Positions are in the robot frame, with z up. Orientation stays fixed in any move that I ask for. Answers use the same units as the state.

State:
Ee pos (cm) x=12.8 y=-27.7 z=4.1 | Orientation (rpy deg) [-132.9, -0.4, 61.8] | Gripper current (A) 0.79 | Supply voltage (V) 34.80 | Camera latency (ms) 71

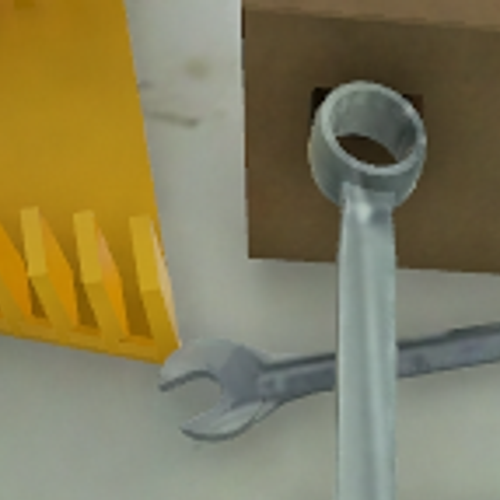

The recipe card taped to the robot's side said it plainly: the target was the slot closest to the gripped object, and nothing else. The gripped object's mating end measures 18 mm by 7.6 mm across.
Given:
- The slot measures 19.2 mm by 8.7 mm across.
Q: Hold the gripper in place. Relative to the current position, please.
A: x=0.0 y=0.0 z=0.0
